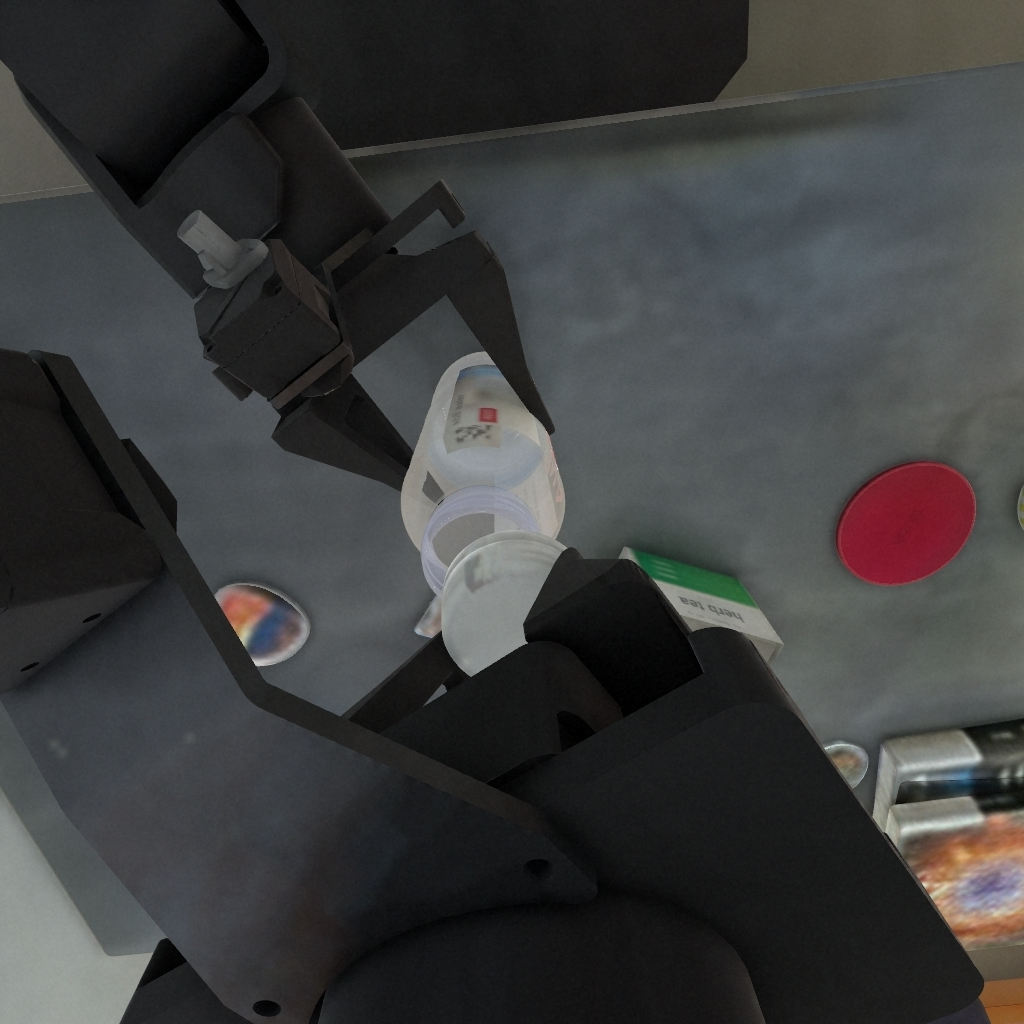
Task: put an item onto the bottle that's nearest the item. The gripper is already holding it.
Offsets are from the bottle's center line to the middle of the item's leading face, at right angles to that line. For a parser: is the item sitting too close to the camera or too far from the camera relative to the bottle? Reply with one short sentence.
It is too far from the camera.
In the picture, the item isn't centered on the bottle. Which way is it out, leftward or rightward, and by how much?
Rightward, 9.6 mm
